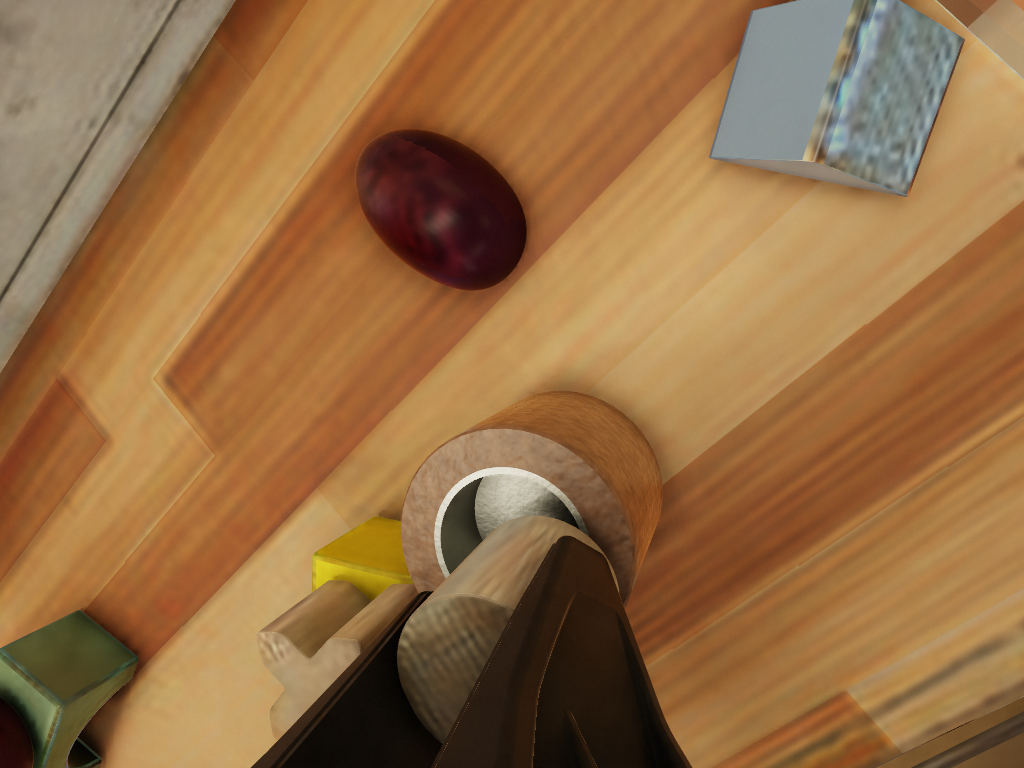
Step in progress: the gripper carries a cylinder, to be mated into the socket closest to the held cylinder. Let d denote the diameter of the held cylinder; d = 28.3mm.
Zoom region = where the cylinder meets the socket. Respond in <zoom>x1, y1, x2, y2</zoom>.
<zoom>340, 358, 750, 768</zoom>
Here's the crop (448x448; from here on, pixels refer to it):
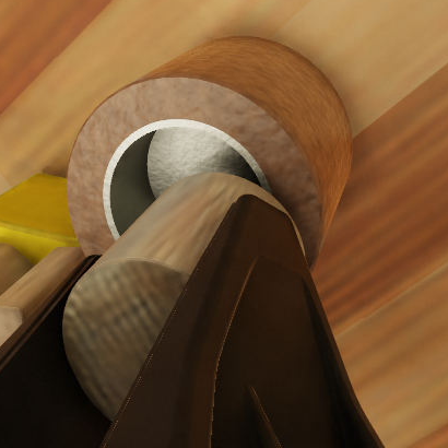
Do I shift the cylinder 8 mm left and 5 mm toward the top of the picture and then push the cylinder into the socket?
Not yet. Swing the cylinder's rear end 3.0° toward the top of the picture, pivoting on its leading end. Then make that move, and slide it straight in.
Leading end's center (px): [224, 249]
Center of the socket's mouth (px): [185, 207]
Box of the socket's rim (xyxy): [110, 126, 267, 286]
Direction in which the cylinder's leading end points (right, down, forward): [0.36, -0.20, 0.91]
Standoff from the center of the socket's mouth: 3 mm
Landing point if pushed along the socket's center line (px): [229, 241]
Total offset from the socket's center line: 10 mm
